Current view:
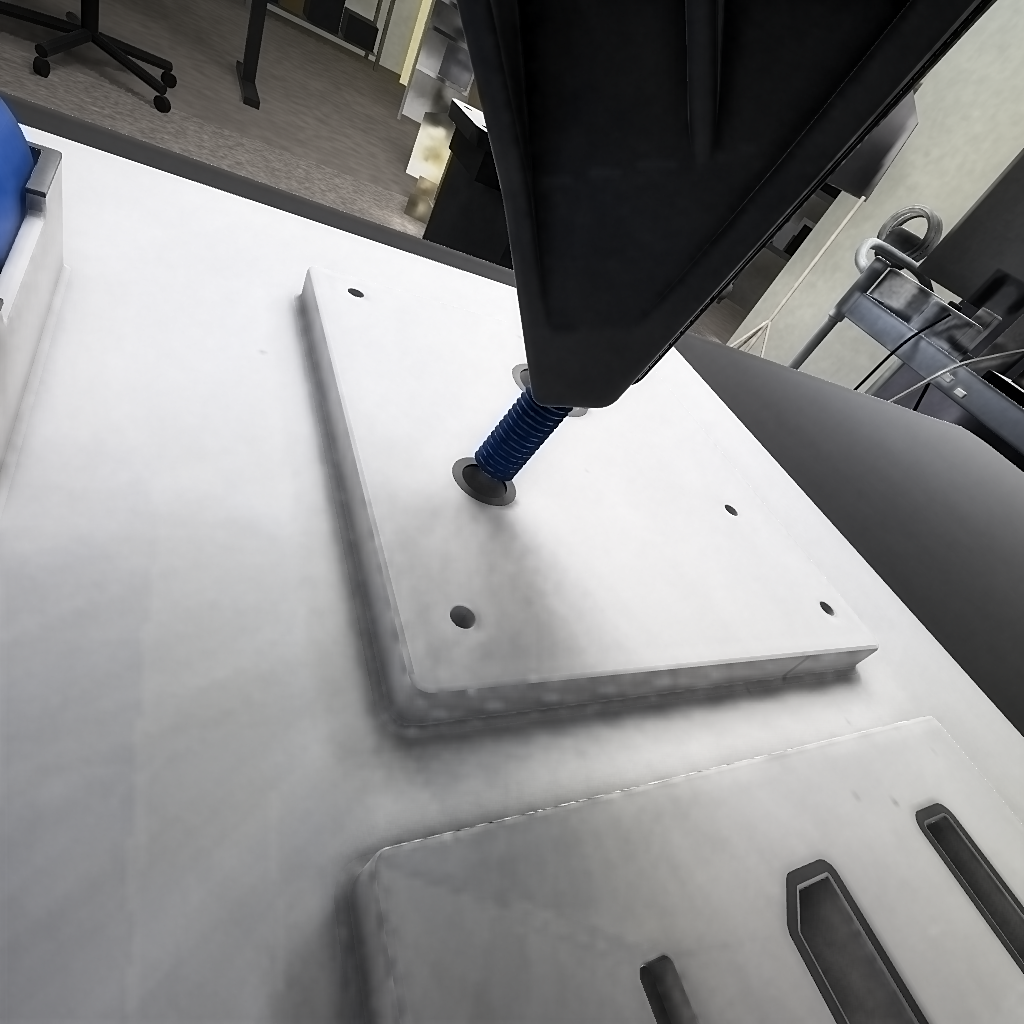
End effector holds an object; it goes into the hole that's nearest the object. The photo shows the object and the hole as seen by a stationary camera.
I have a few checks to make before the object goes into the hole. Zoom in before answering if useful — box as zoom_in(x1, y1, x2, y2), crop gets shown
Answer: zoom_in(420, 370, 580, 530)
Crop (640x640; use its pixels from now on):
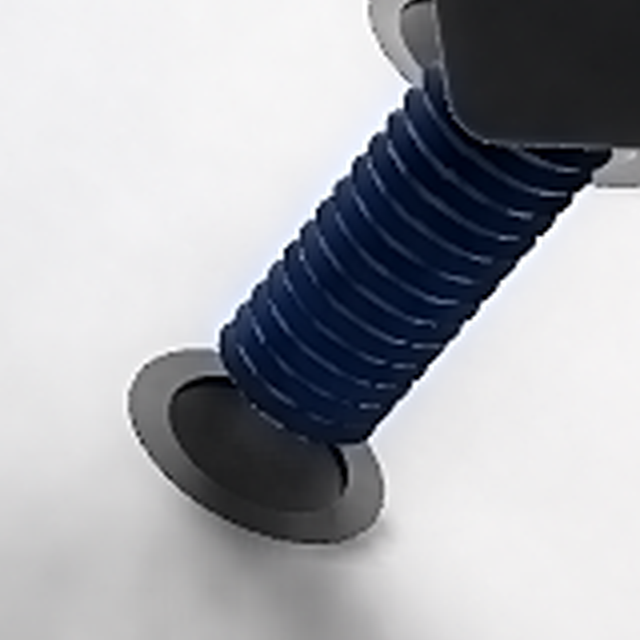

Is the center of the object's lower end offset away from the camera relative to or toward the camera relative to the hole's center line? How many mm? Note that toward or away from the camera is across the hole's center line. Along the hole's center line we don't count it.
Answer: 0 mm

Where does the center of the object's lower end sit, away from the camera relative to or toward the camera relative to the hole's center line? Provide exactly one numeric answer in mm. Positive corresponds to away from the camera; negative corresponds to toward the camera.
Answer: 0

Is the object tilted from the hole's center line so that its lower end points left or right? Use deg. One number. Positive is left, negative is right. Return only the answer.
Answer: 9

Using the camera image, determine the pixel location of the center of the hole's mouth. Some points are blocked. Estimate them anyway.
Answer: [259, 442]

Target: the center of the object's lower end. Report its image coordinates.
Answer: [294, 384]

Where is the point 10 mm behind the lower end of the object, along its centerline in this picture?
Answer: [424, 226]

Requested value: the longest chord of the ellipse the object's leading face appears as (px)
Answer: 182

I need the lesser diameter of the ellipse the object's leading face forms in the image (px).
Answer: 93

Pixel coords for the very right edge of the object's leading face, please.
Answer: [367, 439]

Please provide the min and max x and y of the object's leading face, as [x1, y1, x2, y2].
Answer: [216, 316, 370, 454]

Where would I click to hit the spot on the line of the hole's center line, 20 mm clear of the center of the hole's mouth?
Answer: [461, 83]

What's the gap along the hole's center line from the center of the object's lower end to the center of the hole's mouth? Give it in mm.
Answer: 3 mm

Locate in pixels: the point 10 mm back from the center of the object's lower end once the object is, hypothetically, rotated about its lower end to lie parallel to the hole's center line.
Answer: [393, 209]

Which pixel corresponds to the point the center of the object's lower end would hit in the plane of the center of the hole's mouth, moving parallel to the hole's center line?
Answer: [263, 439]
